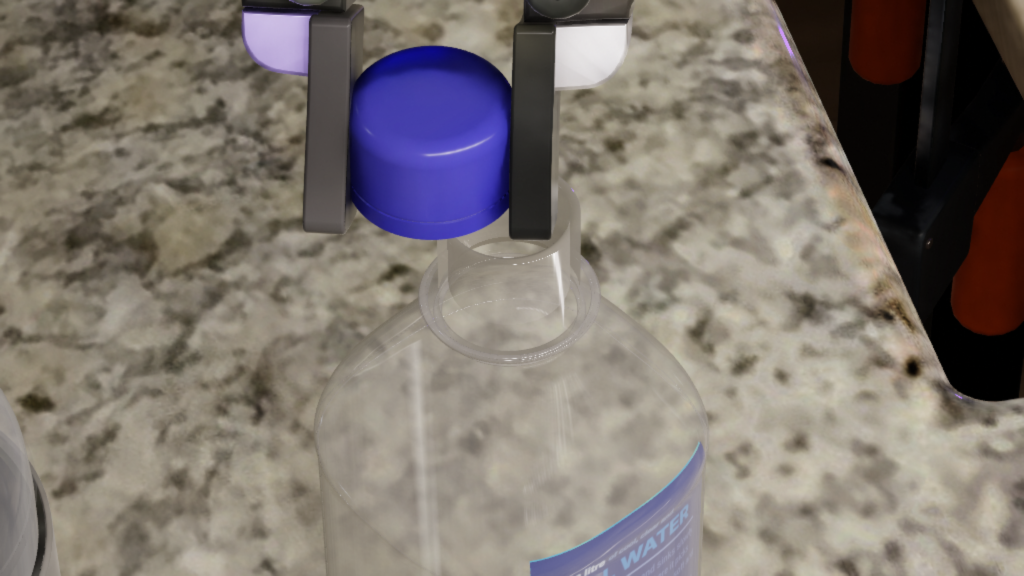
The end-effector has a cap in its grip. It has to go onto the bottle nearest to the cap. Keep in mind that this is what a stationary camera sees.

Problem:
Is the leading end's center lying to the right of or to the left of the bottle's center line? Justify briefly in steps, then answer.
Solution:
Leading end at (433, 178), bottle at (508, 212)
Gap along the axis ≈ 9.8 mm
Pushed straight on, it lands at (435, 218)
Its miss has a component of 73.4 px left
Scale that way ≈ 5.75 px/mm
Offset = 73.4 / 5.75 = 12.8 mm
Answer: left
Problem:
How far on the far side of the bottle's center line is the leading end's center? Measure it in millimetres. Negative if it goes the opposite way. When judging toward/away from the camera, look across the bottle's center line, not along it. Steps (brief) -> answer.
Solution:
Leading end at (433, 178), bottle at (508, 212)
Gap along the axis ≈ 9.8 mm
Pushed straight on, it lands at (435, 218)
Its miss has a component of 4.2 px to the near side
Scale that way ≈ 4.1 px/mm
Offset = 4.2 / 4.1 = 1.0 mm
Answer: -1.0
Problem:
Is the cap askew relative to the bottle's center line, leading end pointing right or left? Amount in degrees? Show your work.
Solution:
Leading end at (433, 178)
10 mm back along its center line: (432, 137)
If it were straight, that would be at (432, 137)
The difference has a component of 0.3 px left
At about 5.88 px/mm, that's 0.3 / 5.88 = 0.1 mm
Its back end leans asin(0.1 / 10) = 1° that way, so its leading end points right
Answer: 1° right
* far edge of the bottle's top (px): (506, 161)
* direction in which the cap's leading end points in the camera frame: [0.01, 0.69, 0.73]
